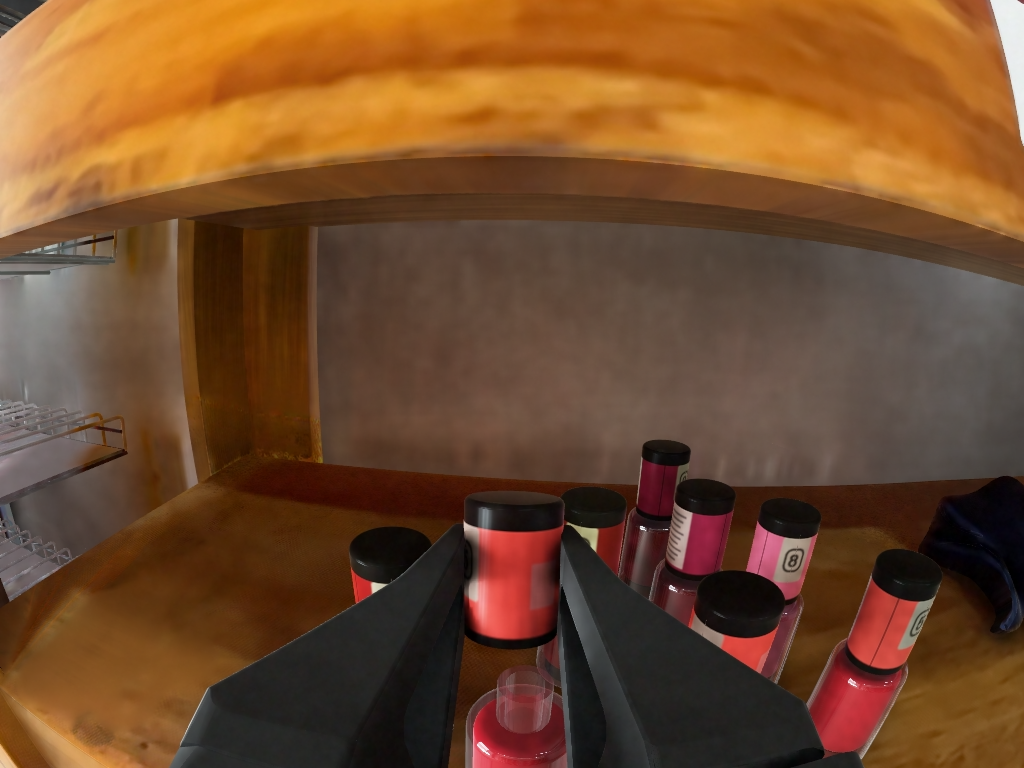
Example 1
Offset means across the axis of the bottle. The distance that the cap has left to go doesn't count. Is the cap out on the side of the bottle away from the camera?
Yes
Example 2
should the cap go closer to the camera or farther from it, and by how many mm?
closer to the camera, 7.8 mm
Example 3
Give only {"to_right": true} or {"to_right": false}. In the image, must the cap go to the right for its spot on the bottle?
{"to_right": true}
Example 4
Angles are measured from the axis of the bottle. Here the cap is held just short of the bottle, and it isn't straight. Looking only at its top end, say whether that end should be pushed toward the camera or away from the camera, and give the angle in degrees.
Toward the camera, 15°
